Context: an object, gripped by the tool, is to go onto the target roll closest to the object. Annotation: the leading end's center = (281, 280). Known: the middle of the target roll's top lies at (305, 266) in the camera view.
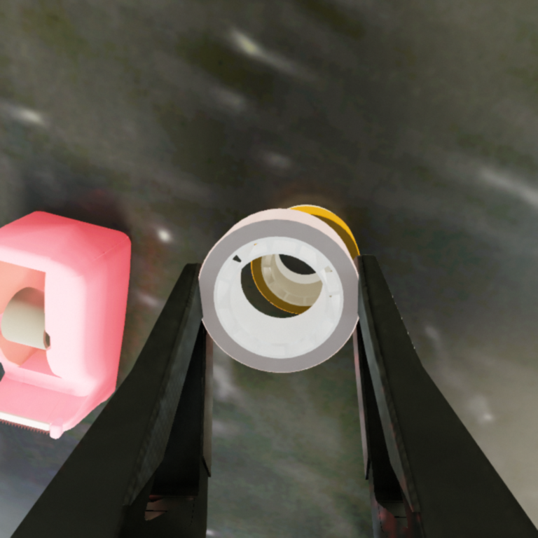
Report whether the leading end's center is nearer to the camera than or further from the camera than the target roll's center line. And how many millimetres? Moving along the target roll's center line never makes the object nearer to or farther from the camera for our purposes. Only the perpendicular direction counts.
7 mm nearer
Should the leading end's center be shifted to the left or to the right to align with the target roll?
Right
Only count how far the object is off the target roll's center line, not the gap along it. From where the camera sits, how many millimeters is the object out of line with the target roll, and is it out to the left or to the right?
8 mm, to the left
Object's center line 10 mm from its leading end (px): (279, 291)
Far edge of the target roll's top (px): (300, 315)
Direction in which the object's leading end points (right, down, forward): [0.09, -0.29, 0.95]
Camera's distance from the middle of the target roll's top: 15.0 cm
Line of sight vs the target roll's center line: 21 degrees
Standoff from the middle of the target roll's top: 32 mm
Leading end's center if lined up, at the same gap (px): (304, 302)
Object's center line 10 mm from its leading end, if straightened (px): (279, 293)
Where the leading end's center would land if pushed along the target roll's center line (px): (286, 247)
